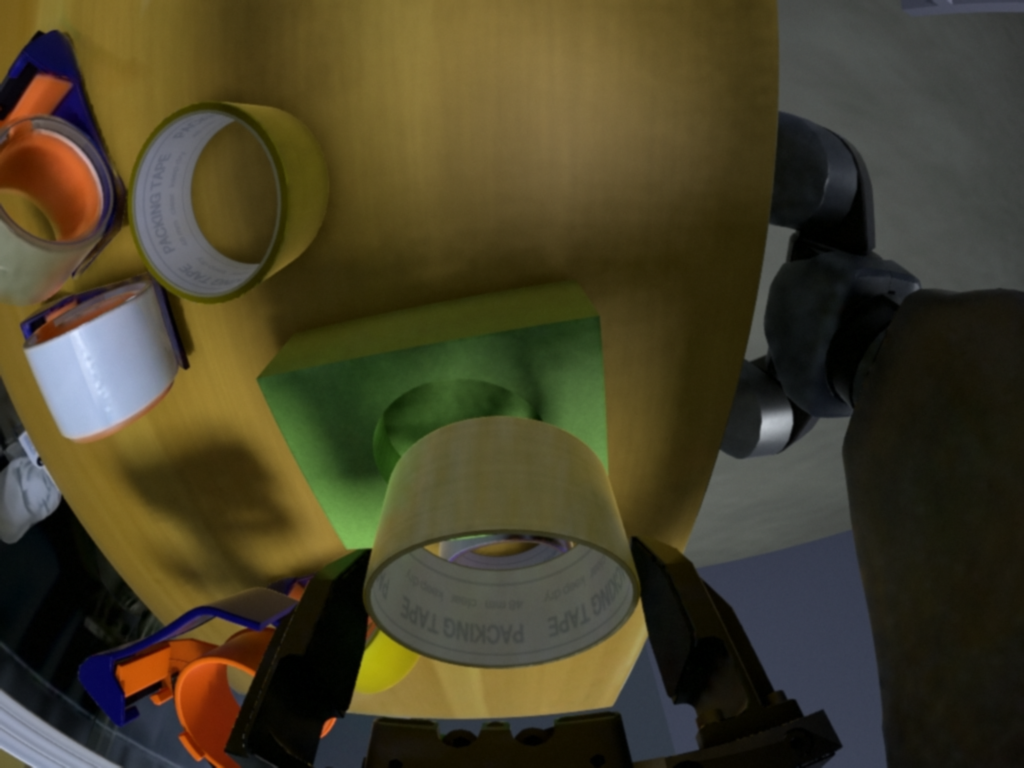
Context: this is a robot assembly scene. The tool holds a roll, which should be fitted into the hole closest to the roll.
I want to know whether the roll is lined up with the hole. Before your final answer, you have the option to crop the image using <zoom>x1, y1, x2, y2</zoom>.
<zoom>270, 240, 700, 670</zoom>
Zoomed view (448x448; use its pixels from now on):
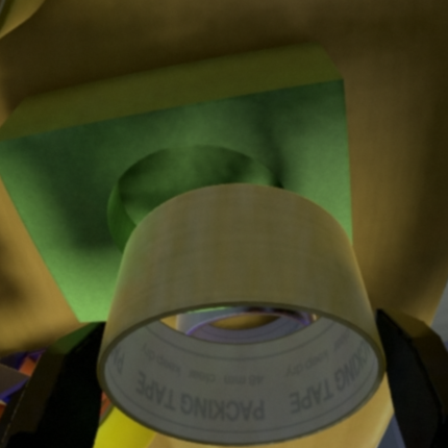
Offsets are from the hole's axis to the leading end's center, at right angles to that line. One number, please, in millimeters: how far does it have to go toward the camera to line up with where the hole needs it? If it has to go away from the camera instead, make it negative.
-13.8 mm
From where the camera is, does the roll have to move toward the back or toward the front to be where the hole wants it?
back
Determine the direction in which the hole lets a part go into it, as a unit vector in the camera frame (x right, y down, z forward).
[-0.06, -0.50, 0.86]
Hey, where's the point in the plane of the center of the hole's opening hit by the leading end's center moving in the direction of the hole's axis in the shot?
(235, 201)
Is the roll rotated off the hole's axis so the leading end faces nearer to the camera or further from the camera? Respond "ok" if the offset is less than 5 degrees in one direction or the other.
ok
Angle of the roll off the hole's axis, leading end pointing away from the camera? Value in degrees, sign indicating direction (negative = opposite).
0.0
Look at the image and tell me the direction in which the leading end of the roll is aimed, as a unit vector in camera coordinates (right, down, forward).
[-0.04, -0.50, 0.87]
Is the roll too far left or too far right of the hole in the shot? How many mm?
Right, 15.2 mm
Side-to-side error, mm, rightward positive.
15.2 mm
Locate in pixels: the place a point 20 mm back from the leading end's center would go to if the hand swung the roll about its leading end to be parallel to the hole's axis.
(241, 324)
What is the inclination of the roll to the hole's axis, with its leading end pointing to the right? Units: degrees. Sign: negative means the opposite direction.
1.1
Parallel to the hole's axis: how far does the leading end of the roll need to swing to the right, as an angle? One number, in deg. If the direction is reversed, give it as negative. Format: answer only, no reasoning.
-1.1
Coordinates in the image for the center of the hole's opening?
(199, 226)
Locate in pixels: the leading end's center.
(238, 279)
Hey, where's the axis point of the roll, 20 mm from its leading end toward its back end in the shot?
(240, 324)
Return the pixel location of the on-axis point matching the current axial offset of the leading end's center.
(195, 304)
